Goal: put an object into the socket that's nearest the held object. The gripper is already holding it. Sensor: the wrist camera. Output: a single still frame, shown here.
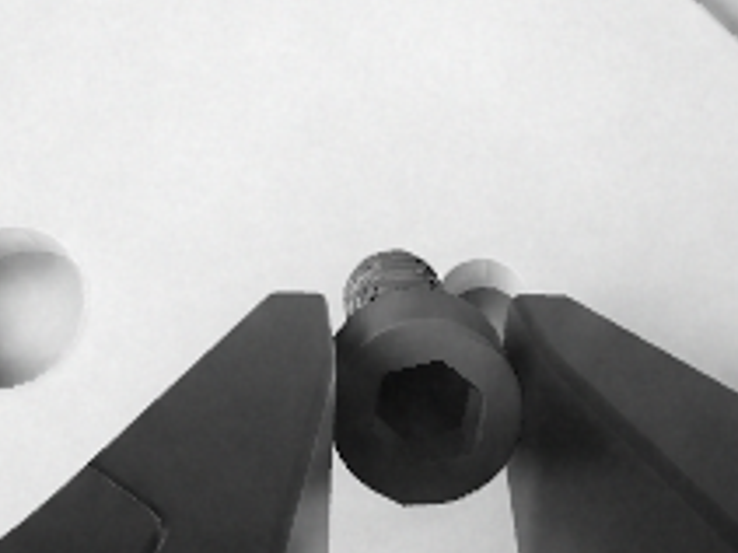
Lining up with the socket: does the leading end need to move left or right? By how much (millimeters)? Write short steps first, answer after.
Leading end at x=392, y=296, socket at x=481, y=301
Gap along the axis ≈ 24.8 mm
Pushed straight in, it lands at x=413, y=371
Its miss has a component of 79.9 px left
Scale that way ≈ 10.16 px/mm
Offset = 79.9 / 10.16 = 7.9 mm
=> Right, 7.9 mm
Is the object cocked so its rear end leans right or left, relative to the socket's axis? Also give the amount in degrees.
Right, 3°
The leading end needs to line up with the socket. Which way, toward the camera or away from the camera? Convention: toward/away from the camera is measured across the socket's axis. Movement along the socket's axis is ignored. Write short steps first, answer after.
Leading end at x=392, y=296, socket at x=481, y=301
Gap along the axis ≈ 24.8 mm
Pushed straight in, it lands at x=413, y=371
Its miss has a component of 56.5 px toward the camera
Scale that way ≈ 9.91 px/mm
Offset = 56.5 / 9.91 = 5.7 mm
=> Away
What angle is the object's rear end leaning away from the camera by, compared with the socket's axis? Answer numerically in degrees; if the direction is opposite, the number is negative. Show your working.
Leading end at x=392, y=296
20 mm back along its center line: x=415, y=374
If it were straight, that would be at x=368, y=213
The difference has a component of 152.2 px toward the camera
At about 13.53 px/mm, that's 152.2 / 13.53 = 11.2 mm
Its rear end leans asin(11.2 / 20) = 34° that way, so its leading end points away from the camera
=> -34
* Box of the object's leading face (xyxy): [342, 247, 441, 343]
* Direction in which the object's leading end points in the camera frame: [-0.03, -0.14, 0.99]
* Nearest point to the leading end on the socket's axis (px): x=472, y=215
